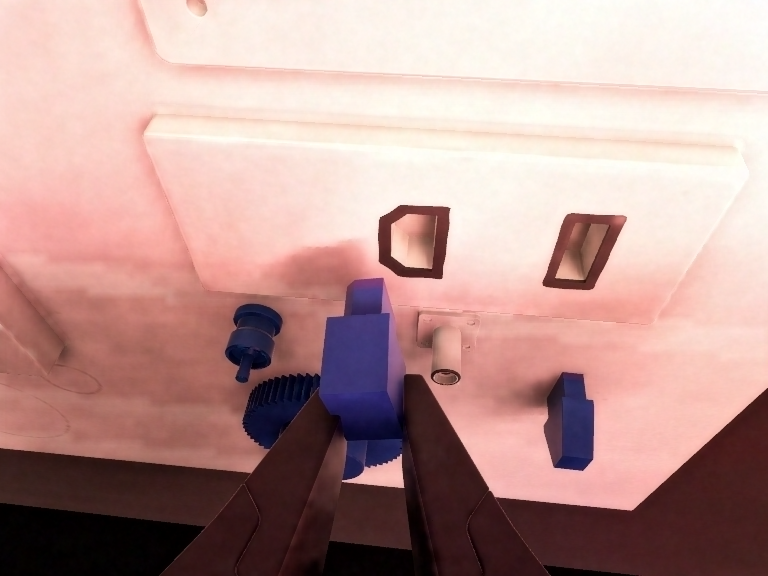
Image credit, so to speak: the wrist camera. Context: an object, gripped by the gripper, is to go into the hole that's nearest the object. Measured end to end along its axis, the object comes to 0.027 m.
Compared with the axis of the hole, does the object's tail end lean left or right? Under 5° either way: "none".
none
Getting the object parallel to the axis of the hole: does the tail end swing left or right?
Left
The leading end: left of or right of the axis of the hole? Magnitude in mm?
Left, 7.4 mm
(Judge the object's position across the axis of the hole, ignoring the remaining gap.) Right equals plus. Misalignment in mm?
-7.4 mm
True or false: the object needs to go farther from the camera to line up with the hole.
False
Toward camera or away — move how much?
3.4 mm toward the camera.
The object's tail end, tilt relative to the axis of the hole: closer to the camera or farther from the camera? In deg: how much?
Farther, 1°
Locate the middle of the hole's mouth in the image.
(412, 243)
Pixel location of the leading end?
(371, 302)
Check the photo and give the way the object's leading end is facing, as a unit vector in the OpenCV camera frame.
[0.03, -0.80, 0.60]
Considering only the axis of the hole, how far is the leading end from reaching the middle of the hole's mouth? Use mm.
15.4 mm
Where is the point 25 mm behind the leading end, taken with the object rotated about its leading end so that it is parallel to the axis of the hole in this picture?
(356, 408)
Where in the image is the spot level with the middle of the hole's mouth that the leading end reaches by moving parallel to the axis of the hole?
(379, 250)
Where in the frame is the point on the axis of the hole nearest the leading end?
(407, 297)
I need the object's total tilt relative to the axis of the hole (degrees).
4°
